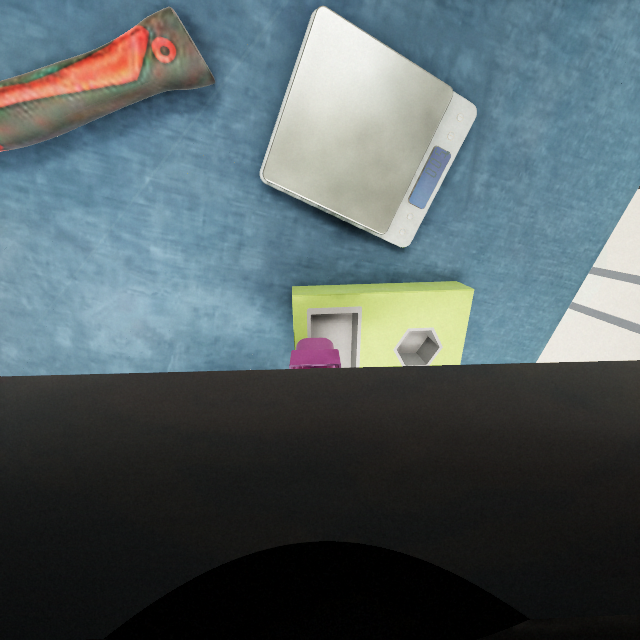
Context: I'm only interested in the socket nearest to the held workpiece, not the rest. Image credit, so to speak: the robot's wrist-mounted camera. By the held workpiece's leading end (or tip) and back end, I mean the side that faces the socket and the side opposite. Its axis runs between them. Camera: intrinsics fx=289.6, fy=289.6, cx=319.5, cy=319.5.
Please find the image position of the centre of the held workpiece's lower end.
x=315, y=372
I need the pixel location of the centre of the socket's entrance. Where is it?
x=334, y=352
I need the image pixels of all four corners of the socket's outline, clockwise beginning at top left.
x=310, y=314, x=358, y=312, x=355, y=386, x=312, y=389
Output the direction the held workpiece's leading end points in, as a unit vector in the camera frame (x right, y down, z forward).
[-0.03, -0.40, 0.91]
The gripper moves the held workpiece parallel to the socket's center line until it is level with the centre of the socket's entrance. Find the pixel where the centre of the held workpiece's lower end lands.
x=313, y=360
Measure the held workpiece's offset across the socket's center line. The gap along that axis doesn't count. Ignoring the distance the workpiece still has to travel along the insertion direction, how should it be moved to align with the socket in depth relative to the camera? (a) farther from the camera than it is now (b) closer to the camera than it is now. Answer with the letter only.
b
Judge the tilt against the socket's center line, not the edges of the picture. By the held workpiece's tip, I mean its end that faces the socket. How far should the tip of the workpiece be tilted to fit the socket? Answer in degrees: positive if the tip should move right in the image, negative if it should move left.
-4°
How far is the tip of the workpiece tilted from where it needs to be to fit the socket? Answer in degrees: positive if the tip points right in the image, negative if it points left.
+4°
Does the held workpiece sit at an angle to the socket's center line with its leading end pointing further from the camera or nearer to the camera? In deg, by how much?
2° nearer
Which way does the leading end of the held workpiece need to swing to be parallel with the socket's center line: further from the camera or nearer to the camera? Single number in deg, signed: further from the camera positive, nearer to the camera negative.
2
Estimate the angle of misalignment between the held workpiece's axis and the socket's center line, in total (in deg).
5
